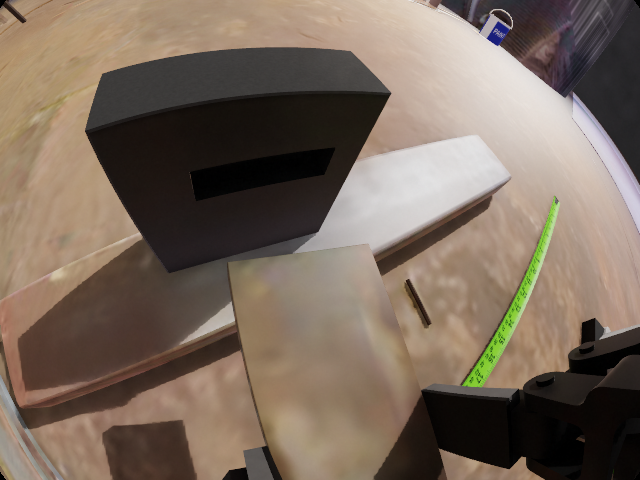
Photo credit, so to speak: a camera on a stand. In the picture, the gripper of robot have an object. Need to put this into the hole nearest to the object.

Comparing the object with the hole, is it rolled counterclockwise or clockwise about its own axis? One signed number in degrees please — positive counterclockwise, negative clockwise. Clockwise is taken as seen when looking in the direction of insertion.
-3

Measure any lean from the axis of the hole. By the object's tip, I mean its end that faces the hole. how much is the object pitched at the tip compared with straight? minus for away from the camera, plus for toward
-6°

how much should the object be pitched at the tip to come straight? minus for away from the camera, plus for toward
+6°

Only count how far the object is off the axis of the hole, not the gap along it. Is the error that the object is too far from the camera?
Yes

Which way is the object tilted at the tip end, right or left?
Right

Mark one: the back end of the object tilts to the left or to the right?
left

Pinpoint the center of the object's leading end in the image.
(299, 259)

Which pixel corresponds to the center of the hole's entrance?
(265, 172)

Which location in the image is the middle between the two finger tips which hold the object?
(360, 451)

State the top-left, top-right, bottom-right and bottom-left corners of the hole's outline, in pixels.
(189, 172), (335, 147), (324, 174), (195, 201)

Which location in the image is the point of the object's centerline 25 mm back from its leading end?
(320, 329)

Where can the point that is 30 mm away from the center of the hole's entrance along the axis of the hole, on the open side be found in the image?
(292, 241)

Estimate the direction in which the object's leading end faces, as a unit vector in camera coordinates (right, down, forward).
[-0.28, -0.86, 0.43]

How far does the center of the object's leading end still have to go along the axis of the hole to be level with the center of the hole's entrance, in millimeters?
34.7 mm

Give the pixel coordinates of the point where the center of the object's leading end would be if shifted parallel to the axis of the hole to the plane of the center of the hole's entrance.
(268, 181)
